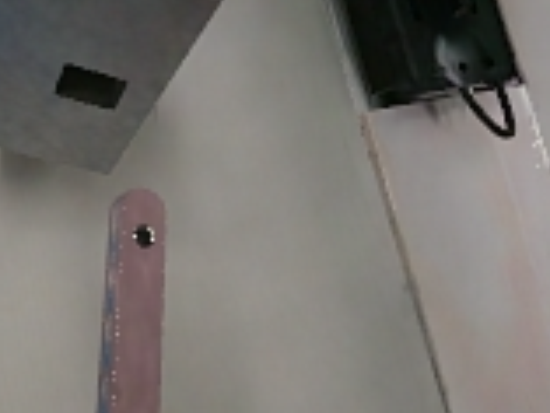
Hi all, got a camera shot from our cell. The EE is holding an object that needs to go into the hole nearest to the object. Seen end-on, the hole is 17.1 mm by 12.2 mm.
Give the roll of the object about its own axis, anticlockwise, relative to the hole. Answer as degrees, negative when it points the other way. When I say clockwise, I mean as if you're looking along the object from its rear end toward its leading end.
-8

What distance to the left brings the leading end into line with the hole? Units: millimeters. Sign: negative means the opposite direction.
13.6

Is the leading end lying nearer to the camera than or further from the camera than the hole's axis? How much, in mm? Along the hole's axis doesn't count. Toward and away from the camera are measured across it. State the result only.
further, 8.7 mm

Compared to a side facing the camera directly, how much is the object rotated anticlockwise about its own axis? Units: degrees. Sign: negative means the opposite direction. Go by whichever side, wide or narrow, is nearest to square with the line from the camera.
-29

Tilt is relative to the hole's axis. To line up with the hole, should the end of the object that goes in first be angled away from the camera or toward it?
away
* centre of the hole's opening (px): (90, 88)
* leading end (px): (138, 191)
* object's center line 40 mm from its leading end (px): (130, 362)
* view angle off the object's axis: 71 deg
